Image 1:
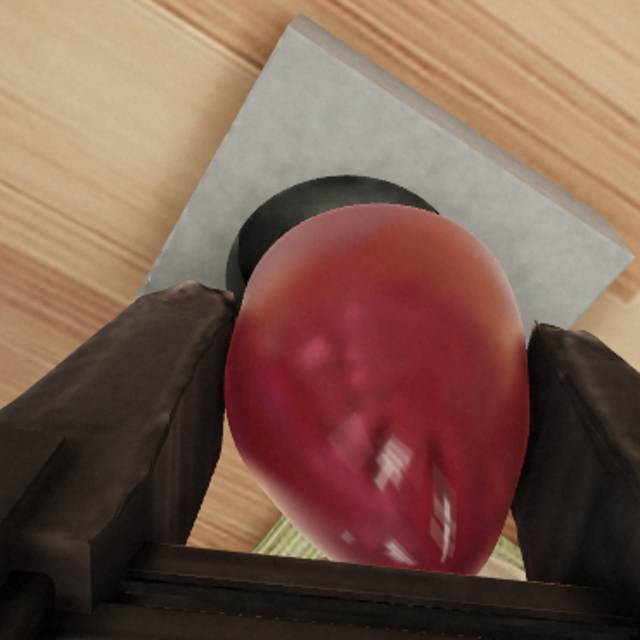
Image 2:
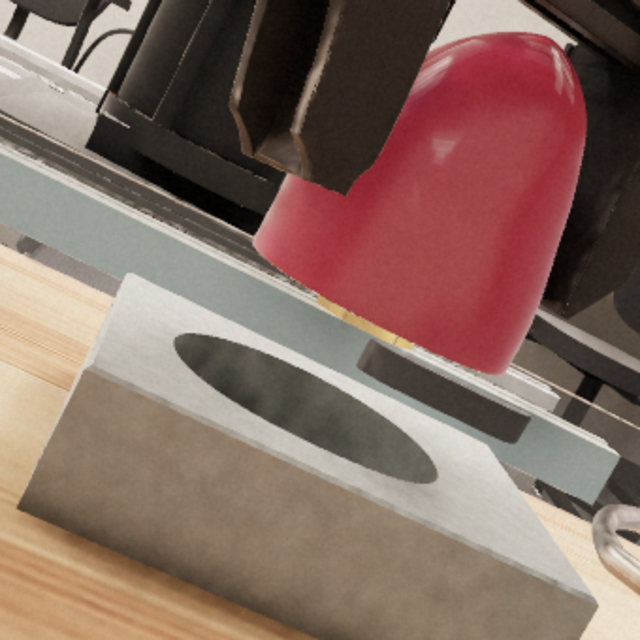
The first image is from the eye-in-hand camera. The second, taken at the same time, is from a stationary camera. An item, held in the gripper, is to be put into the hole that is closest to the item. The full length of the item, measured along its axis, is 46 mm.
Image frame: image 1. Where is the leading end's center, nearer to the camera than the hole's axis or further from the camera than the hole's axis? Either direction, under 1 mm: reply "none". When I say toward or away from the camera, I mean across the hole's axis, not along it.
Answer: Nearer

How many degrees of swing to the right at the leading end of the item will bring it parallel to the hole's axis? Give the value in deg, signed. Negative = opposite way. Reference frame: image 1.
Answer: -1

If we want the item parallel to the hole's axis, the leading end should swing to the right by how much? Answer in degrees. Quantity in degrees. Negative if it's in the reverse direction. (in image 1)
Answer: -1
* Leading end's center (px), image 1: (377, 326)
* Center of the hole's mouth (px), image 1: (346, 288)
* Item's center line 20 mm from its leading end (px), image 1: (375, 407)
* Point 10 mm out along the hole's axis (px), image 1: (343, 316)
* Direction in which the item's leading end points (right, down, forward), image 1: [0.02, -0.45, 0.89]
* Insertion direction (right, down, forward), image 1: [0.02, -0.44, 0.90]
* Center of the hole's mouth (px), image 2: (307, 404)
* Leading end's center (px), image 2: (378, 306)
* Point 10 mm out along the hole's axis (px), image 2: (339, 344)
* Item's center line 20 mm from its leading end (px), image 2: (442, 185)
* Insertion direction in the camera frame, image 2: [-0.46, 0.87, 0.16]
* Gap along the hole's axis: 16.8 mm
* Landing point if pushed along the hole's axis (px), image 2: (326, 404)
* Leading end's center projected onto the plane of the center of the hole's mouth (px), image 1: (378, 276)
